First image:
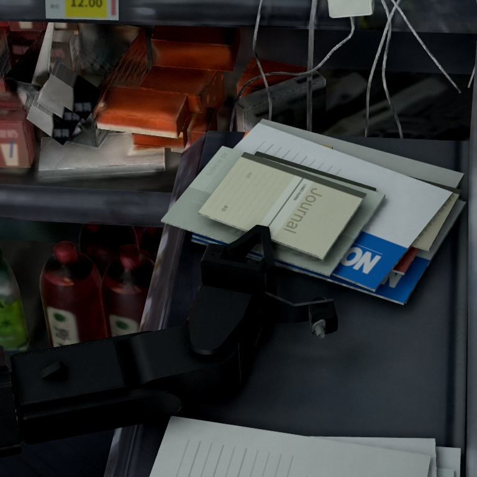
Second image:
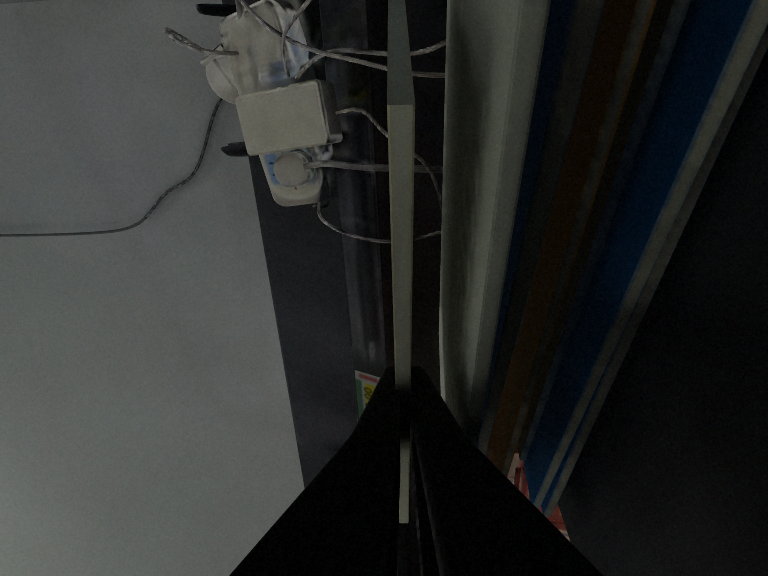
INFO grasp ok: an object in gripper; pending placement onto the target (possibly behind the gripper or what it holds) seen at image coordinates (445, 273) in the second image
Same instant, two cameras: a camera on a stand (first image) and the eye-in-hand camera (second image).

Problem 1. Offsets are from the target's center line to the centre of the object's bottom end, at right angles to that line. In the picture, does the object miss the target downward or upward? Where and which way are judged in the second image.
It misses downward in the picture.
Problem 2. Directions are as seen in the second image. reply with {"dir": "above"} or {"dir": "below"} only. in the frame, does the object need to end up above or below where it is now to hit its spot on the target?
{"dir": "above"}
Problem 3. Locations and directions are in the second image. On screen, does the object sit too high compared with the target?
No
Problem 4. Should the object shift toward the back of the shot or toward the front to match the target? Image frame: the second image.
Toward the back
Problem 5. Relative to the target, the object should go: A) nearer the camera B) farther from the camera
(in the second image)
B
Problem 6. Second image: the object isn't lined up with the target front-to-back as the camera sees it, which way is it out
forward, toward the camera
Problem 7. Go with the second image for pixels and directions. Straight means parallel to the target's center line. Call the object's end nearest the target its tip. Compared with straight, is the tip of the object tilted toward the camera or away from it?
The tip is tilted 4° away from the camera.
